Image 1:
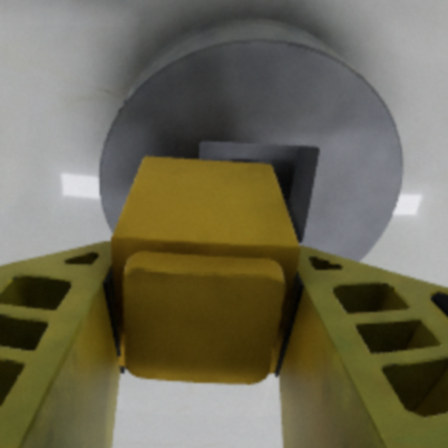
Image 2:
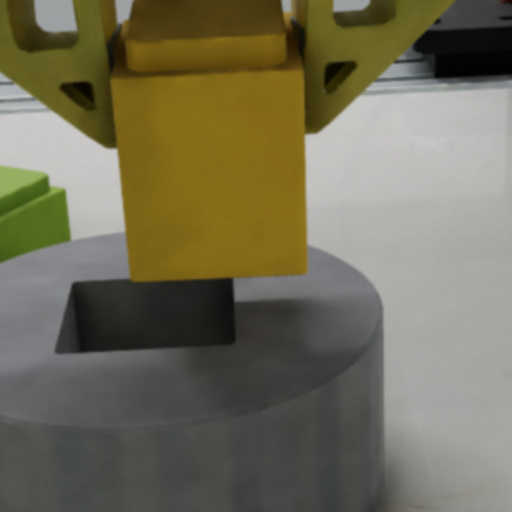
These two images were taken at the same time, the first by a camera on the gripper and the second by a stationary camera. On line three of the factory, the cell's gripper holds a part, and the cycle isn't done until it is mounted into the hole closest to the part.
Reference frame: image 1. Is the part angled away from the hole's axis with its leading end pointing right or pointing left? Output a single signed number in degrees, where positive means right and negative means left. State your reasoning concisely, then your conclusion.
Leading end at (204, 217)
30 mm back along its center line: (201, 288)
If it were straight, that would be at (201, 300)
The difference has a component of 1.4 px right
At about 5.06 px/mm, that's 1.4 / 5.06 = 0.3 mm
Its rear end leans asin(0.3 / 30) = 1° that way, so its leading end points left
Answer: -1
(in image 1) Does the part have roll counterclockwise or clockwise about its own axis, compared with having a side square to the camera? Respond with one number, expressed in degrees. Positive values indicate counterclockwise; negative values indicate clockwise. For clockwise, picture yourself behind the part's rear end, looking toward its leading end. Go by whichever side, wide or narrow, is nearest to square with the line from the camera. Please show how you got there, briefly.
Across its leading end, its midline runs from (141, 213) to (265, 221)
Square to the camera, that would run from (142, 215) to (266, 219)
So it's rolled about 2° clockwise
Answer: -2
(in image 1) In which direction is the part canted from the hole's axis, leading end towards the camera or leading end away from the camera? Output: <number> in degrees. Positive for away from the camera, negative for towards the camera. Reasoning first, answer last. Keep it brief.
If it were straight, the part would be seen about 34° from end-on
It's seen about 28° from end-on
Its rear end leans 34 - 28 = 6° towards the camera, so its leading end points away from the camera
Answer: 6
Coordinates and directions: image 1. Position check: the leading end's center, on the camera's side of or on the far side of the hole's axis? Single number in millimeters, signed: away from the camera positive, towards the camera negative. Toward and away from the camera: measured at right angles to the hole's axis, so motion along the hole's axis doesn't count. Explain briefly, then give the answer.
Image 1: leading end at (204, 217), hole at (254, 196)
Image 2: leading end at (219, 238), hole at (148, 311)
Let g be the gap along the axis, d the offset away from image 1's camera, and s the offset to the right in image 1
s ≈ -14.1 mm
In image 1 it looks 3.3 mm out along the axis: 0.53 g + 0.85 d + 0.09 s = 3.3
In image 2 it looks 12.5 mm out along the axis: 0.91 g + 0.42 d - 0.02 s = 12.5
Solving: g = 15.4 mm, d = -4.2 mm
Answer: -4.2
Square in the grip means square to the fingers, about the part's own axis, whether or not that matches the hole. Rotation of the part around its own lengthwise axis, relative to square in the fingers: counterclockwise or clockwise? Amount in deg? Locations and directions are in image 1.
1° clockwise
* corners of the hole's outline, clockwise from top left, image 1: (199, 140), (320, 146), (302, 243), (194, 240)
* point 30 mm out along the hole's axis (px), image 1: (265, 262)
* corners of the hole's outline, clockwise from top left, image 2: (72, 281), (233, 272), (235, 344), (53, 354)
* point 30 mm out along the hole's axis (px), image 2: (136, 164)
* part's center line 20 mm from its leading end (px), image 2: (213, 140)
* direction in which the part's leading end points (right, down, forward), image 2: [0.05, 0.88, 0.48]
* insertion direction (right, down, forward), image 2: [0.05, 0.92, 0.39]
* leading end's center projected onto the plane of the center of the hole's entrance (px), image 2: (223, 311)
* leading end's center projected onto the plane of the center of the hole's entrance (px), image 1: (204, 187)
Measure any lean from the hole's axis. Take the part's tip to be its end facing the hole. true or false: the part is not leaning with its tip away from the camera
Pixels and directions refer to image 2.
false
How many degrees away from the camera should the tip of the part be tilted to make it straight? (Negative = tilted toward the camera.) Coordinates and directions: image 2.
-6°
